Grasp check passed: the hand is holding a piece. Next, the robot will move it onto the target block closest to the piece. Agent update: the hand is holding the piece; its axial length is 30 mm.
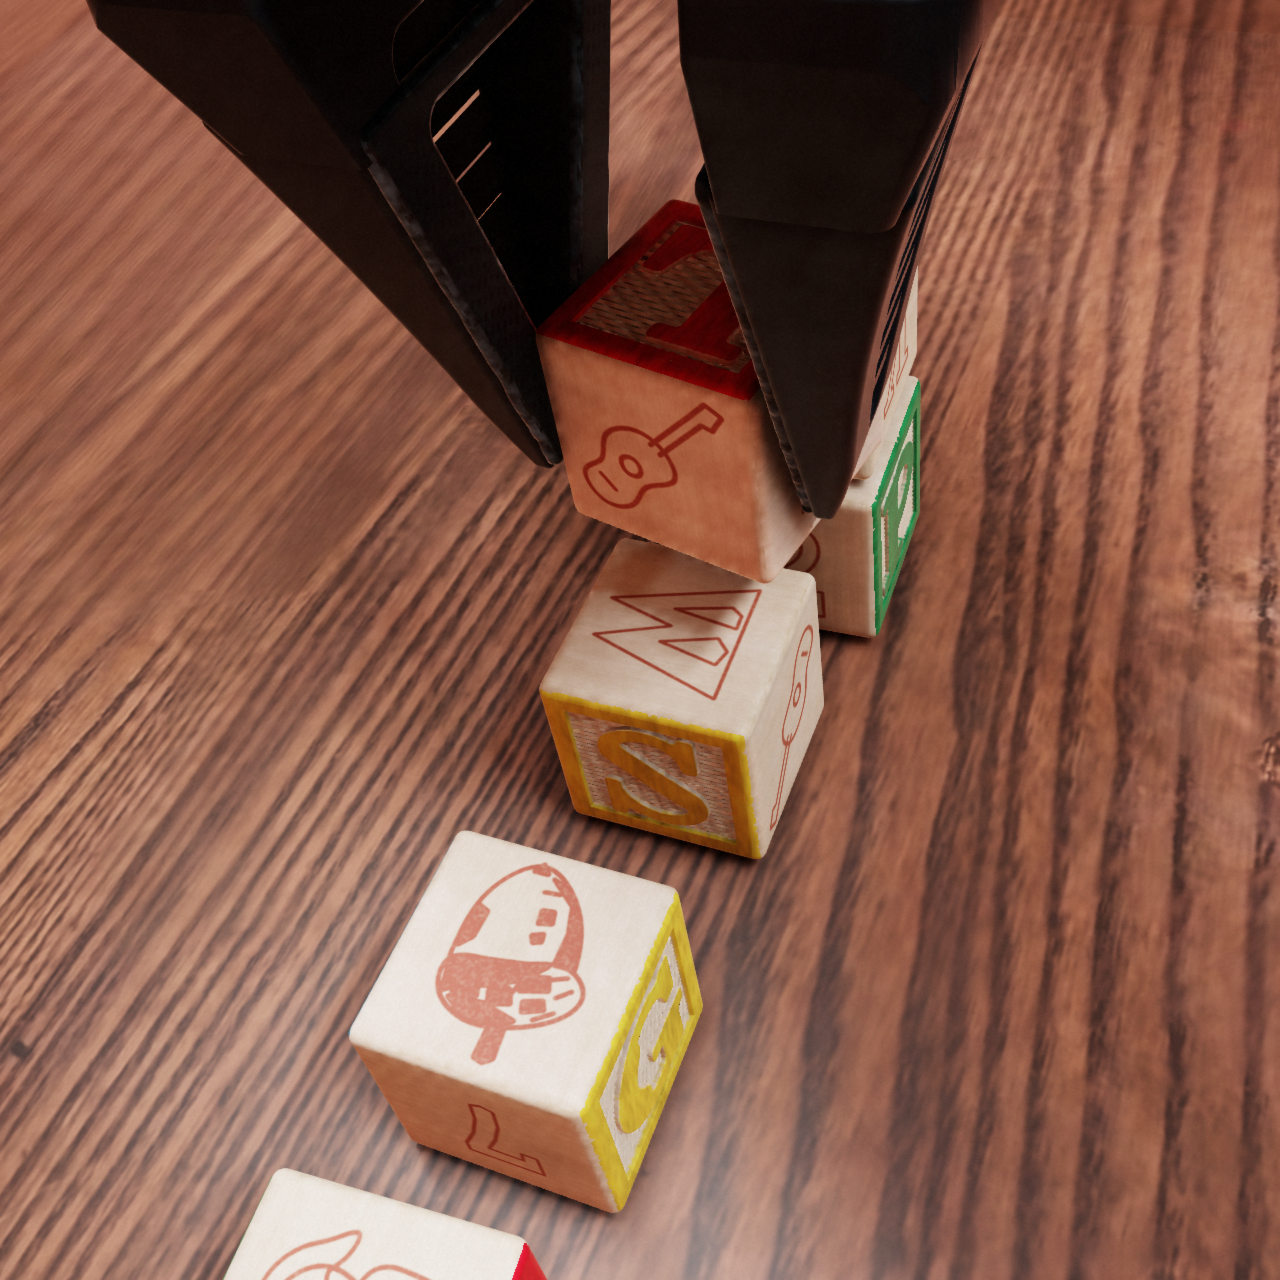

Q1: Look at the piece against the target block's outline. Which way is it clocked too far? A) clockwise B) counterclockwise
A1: A

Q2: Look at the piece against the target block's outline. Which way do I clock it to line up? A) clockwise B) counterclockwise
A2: B

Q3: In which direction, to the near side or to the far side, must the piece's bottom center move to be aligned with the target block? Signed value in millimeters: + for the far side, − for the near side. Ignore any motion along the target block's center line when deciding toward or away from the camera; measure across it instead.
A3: -9

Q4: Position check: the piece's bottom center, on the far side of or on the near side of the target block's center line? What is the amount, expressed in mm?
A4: 9 mm to the far side

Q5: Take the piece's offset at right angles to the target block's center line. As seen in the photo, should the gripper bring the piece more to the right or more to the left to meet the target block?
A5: It should bring it more to the left.

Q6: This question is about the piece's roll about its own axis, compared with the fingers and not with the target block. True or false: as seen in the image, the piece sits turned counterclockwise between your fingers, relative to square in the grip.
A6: False

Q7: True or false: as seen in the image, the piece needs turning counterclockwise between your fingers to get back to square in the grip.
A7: True
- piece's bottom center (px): (730, 477)
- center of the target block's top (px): (677, 628)
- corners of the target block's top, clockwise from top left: (618, 532), (818, 569), (746, 738), (533, 688)
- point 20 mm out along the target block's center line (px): (659, 522)
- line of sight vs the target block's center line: 41.9 degrees
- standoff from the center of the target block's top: 17 mm
